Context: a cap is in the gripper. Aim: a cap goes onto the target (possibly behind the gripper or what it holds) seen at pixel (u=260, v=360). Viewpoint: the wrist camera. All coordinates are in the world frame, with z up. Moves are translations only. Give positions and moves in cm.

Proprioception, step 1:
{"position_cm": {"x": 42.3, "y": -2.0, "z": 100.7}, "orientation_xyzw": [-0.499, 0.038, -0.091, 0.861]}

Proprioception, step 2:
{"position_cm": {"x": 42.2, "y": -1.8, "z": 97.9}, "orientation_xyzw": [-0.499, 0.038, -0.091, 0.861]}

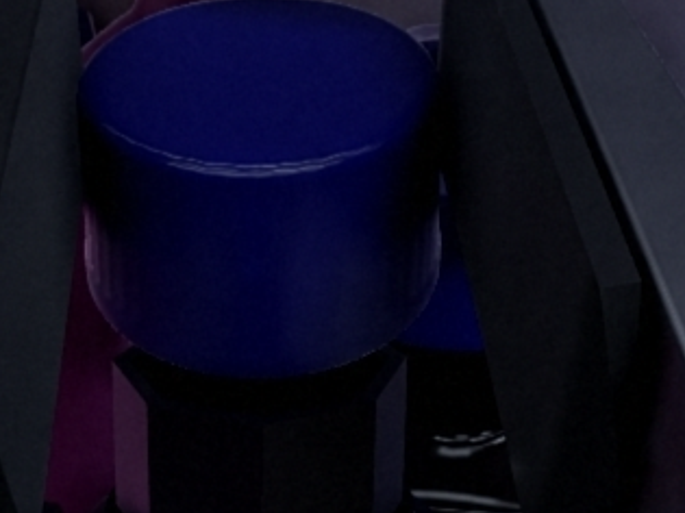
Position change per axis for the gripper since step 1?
{"x": -0.1, "y": 0.2, "z": -2.8}
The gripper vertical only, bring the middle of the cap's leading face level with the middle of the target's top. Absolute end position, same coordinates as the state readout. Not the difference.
{"x": 42.2, "y": -1.8, "z": 97.1}
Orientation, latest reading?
[-0.499, 0.038, -0.091, 0.861]
